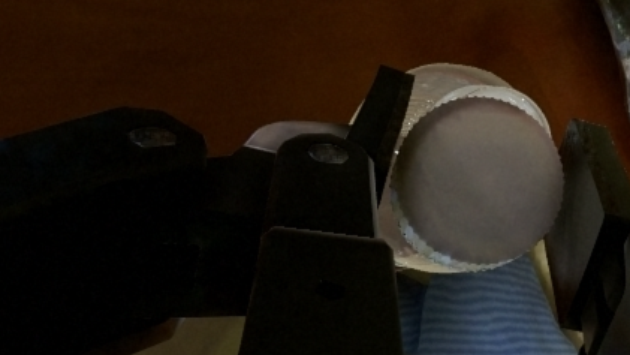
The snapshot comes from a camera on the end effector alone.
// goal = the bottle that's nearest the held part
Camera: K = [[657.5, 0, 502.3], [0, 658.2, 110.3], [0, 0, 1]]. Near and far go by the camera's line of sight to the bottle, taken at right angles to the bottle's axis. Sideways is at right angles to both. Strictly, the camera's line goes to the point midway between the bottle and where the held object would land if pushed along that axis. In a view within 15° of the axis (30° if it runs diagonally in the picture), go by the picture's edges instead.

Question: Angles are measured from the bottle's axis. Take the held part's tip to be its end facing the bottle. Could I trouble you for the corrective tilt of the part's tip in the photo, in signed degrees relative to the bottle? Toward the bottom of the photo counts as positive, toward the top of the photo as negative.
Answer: -7°
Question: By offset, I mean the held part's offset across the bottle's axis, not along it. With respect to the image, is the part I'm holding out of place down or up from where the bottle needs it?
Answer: down
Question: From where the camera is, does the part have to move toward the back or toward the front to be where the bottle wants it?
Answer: back
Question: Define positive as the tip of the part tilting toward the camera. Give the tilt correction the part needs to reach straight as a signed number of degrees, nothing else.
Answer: 3
